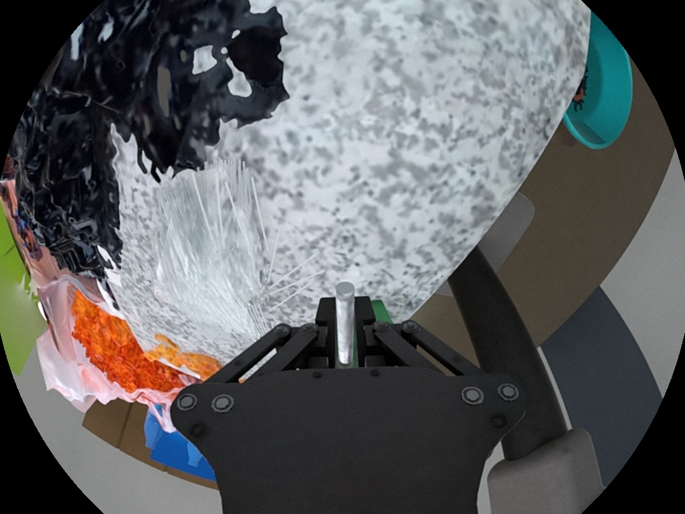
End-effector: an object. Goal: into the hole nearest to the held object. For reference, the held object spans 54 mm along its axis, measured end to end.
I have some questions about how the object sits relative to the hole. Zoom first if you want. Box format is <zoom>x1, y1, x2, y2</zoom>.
<zoom>300, 320, 400, 420</zoom>
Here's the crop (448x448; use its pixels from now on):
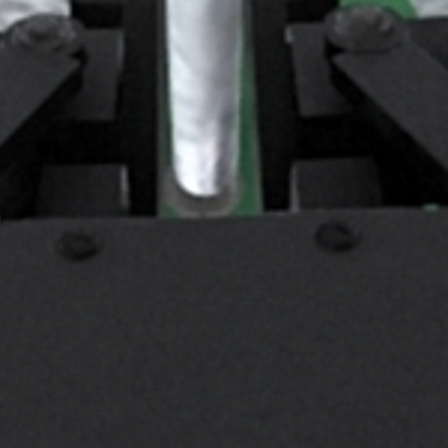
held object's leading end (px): (206, 169)
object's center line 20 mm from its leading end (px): (205, 78)
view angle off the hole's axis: 27°
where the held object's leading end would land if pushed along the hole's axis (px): (206, 199)
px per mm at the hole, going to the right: 7.3
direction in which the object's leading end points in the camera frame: [0.02, 0.83, 0.56]
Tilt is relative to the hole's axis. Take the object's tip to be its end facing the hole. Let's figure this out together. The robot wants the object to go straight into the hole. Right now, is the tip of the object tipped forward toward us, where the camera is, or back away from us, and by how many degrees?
Forward toward us, 5 degrees.
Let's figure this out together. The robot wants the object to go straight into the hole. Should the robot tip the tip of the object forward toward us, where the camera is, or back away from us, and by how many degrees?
Back away from us, 5 degrees.
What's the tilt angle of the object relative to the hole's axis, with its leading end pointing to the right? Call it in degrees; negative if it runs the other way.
0
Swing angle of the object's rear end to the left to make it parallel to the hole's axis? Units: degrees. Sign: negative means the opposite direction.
0
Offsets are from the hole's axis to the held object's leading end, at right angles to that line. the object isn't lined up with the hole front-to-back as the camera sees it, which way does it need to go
back, away from the camera
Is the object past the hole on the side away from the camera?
No
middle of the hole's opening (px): (203, 185)
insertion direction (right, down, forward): [0.02, 0.78, 0.62]
